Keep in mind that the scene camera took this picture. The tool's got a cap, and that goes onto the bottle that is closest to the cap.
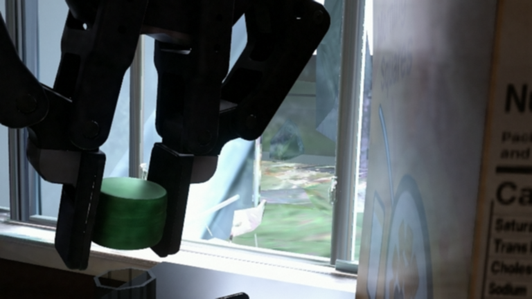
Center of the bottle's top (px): (125, 277)
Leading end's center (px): (123, 235)
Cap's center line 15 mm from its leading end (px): (129, 194)
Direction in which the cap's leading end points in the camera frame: [-0.18, 0.96, 0.20]
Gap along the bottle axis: 15.0 mm
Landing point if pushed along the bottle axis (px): (123, 277)
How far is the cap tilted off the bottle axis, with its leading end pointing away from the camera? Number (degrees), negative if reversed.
7.5
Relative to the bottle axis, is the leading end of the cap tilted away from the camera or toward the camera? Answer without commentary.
Away
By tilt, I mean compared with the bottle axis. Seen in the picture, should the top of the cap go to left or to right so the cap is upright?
left
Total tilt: 10.0°
